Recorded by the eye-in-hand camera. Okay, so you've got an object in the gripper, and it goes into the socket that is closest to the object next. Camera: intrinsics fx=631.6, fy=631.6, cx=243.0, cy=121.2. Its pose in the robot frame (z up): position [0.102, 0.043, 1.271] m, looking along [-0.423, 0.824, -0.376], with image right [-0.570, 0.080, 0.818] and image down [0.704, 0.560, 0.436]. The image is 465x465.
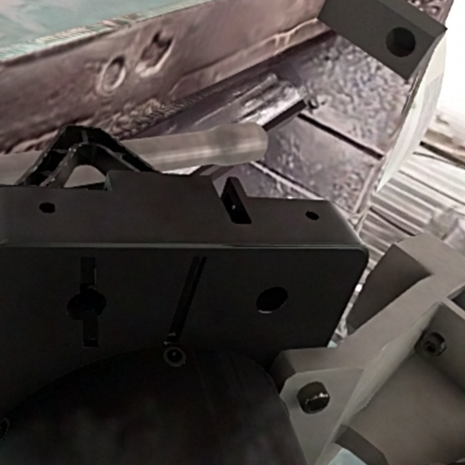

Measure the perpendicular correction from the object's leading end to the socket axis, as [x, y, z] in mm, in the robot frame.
[0.1, 0.3, 0.0]

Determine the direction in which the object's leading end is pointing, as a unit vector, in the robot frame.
[-0.77, 0.55, 0.34]

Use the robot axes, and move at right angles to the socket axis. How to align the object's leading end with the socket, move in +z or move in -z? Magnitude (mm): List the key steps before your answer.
Move right ≈ -0.1 mm, along [-0.12, -0.22, 0.97]
Move down in the image ≈ 0.3 mm, along [0.48, 0.84, 0.25]
z: -0.1 × 0.97 + 0.3 × 0.25 = 0.0 mm
Answer: 0.0 mm

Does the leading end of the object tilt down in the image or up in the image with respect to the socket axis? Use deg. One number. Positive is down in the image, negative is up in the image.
10

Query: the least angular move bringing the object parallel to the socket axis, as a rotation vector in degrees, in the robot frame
[-10, -17, 6]

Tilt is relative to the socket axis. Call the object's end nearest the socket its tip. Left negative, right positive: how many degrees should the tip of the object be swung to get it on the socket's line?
-18°
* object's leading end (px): (259, 140)
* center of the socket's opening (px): (400, 42)
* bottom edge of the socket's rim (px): (399, 57)
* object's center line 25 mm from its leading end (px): (206, 147)
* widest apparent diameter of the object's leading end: 33 px
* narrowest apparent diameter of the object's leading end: 22 px
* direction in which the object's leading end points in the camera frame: [0.76, -0.08, 0.65]
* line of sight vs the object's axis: 48°
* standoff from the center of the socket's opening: 155.9 mm
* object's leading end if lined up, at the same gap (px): (259, 140)
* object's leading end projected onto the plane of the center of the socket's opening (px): (400, 41)
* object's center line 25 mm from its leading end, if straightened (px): (222, 166)
